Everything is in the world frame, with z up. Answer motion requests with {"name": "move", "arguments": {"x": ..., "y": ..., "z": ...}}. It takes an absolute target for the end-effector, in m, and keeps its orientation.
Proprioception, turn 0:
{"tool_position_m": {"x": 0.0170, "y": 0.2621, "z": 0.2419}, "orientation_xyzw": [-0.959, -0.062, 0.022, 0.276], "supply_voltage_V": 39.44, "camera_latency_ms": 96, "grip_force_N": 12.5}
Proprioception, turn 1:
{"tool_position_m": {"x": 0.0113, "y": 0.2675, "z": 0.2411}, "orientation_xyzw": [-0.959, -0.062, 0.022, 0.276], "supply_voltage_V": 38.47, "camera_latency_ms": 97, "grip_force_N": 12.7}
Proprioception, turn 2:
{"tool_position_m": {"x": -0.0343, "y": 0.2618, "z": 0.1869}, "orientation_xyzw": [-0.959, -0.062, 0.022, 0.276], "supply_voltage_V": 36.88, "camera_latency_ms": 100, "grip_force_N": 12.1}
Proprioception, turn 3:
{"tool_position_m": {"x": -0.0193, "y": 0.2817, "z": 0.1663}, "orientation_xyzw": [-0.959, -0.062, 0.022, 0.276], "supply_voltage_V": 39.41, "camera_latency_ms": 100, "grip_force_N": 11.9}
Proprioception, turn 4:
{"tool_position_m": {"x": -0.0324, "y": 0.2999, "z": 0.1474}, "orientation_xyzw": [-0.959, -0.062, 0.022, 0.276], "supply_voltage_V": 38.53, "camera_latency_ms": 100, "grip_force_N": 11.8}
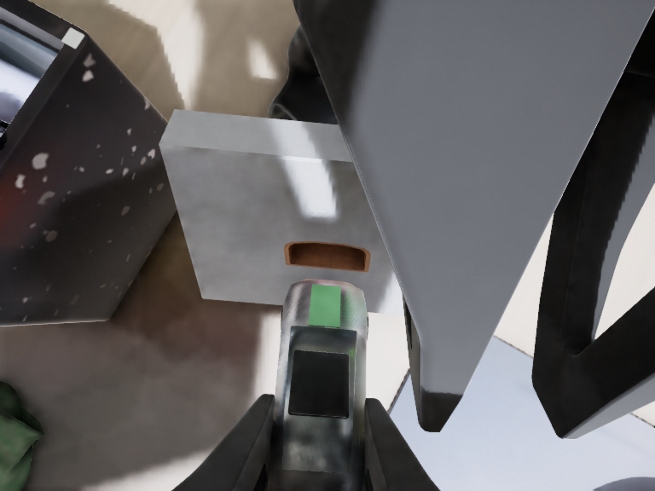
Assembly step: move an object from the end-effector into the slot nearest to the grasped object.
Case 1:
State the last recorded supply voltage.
38.53 V
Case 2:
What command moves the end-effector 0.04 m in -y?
{"name": "move", "arguments": {"x": -0.0324, "y": 0.2599, "z": 0.1474}}
